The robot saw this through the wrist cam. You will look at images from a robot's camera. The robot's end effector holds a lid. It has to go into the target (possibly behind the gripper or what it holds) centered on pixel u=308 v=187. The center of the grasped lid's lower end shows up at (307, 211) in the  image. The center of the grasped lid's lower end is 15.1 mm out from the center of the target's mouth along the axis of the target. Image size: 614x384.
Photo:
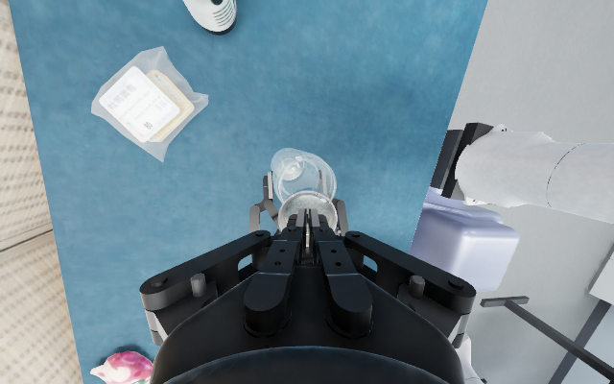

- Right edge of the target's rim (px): (333, 186)
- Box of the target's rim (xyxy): [281, 160, 333, 212]
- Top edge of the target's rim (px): (308, 160)
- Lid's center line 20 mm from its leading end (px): (307, 219)
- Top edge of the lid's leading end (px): (307, 187)
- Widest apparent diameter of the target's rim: 53 px
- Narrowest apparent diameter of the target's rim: 50 px
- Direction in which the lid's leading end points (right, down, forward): [0.01, -0.25, 0.97]
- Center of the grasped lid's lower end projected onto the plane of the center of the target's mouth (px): (304, 205)

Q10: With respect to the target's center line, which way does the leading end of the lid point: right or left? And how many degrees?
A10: 12° right

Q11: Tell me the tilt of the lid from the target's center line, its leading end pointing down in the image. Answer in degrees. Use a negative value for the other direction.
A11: 1

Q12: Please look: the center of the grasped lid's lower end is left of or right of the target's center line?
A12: Left

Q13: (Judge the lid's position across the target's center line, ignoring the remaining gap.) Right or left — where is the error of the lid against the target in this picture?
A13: Left

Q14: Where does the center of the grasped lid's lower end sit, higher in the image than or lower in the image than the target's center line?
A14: Lower

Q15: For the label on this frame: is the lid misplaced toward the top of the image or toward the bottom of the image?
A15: Bottom
